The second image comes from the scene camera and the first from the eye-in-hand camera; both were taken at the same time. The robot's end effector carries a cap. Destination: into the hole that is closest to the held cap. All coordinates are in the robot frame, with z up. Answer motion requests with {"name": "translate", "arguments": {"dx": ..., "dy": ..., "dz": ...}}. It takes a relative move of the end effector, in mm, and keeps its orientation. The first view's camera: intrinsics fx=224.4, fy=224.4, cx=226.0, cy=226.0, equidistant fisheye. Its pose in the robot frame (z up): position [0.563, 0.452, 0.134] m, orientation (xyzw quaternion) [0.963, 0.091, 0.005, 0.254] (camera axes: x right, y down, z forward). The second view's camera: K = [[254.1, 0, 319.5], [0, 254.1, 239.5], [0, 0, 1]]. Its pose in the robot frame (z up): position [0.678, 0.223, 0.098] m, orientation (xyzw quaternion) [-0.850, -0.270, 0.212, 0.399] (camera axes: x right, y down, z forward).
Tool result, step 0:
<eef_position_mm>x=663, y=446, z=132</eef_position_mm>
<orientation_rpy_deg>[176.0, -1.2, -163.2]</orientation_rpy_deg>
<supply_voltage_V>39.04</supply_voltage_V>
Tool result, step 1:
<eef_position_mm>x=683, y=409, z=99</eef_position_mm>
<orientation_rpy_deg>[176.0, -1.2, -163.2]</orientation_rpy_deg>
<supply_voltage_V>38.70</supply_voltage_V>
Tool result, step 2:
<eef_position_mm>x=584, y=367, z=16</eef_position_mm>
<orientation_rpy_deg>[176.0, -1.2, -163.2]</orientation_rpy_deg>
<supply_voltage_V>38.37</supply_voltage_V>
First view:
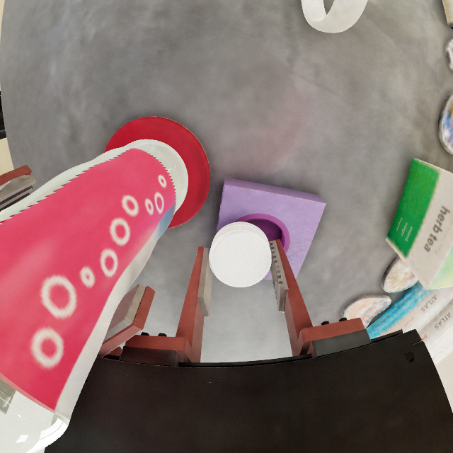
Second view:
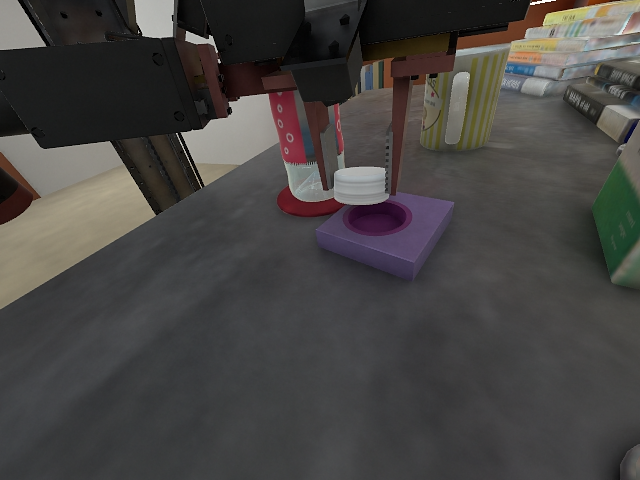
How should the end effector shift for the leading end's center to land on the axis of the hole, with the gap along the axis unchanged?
{"name": "translate", "arguments": {"dx": 13, "dy": -1, "dz": 0}}
